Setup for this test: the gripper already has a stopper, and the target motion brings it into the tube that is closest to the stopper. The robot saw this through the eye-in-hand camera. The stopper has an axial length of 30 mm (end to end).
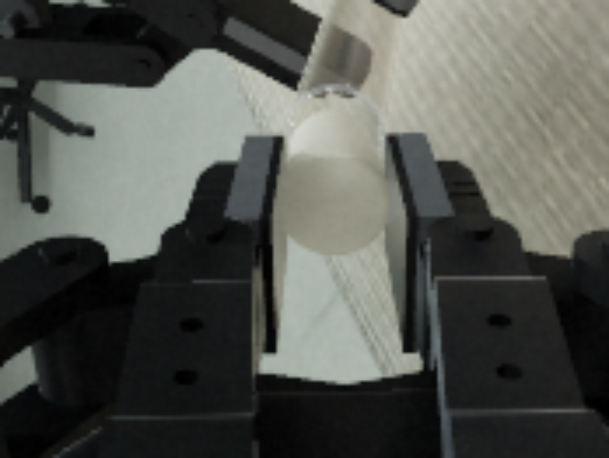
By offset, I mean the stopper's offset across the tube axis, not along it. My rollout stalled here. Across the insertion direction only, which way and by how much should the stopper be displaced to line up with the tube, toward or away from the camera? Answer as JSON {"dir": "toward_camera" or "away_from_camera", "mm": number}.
{"dir": "toward_camera", "mm": 1.6}
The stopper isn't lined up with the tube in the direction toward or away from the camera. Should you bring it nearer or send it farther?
Nearer
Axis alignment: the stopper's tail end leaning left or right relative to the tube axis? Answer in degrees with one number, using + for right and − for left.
5
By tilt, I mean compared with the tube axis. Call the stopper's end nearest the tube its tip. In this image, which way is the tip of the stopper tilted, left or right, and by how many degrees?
Left, 5 degrees
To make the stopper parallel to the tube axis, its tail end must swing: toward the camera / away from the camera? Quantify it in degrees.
13 degrees away
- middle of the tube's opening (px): [336, 130]
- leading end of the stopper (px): [331, 147]
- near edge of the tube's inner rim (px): [346, 93]
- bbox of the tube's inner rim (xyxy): [292, 92, 380, 168]
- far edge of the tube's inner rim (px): [327, 166]
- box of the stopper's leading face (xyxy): [290, 108, 373, 186]
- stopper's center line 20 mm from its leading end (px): [333, 185]
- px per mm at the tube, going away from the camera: 4.3
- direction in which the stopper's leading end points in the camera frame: [-0.03, -0.30, 0.95]
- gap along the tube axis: 3.9 mm
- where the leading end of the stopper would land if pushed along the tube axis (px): [334, 137]
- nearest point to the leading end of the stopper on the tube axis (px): [333, 140]
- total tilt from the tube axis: 14 degrees
